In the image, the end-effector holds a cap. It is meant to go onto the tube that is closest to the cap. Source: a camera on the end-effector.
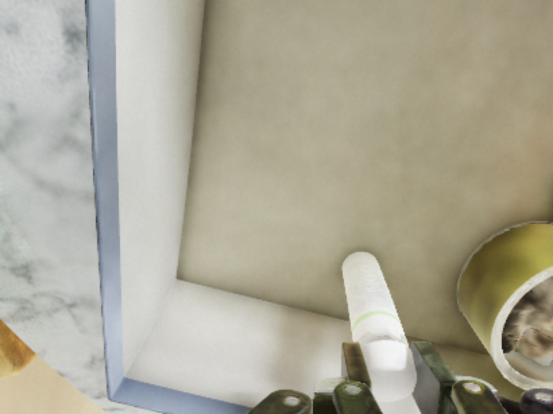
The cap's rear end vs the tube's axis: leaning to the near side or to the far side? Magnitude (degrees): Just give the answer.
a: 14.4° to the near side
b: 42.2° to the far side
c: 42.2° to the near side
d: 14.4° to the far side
d
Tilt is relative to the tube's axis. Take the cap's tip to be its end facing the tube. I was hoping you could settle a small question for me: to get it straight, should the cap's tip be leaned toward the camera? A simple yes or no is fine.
No
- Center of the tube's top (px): [381, 350]
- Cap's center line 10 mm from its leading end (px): [386, 378]
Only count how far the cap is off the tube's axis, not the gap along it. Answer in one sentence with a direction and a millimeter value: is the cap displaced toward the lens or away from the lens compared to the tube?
It is displaced 2.8 mm toward the lens.
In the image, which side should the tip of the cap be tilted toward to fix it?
Left
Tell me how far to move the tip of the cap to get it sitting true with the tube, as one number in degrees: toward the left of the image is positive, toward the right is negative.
4.8°
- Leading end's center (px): [383, 359]
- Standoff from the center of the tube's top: 10.6 mm
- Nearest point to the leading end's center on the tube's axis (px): [385, 364]
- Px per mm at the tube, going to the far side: 1.9
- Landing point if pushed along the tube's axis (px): [379, 345]
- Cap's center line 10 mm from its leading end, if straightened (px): [387, 373]
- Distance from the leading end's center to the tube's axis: 2.8 mm
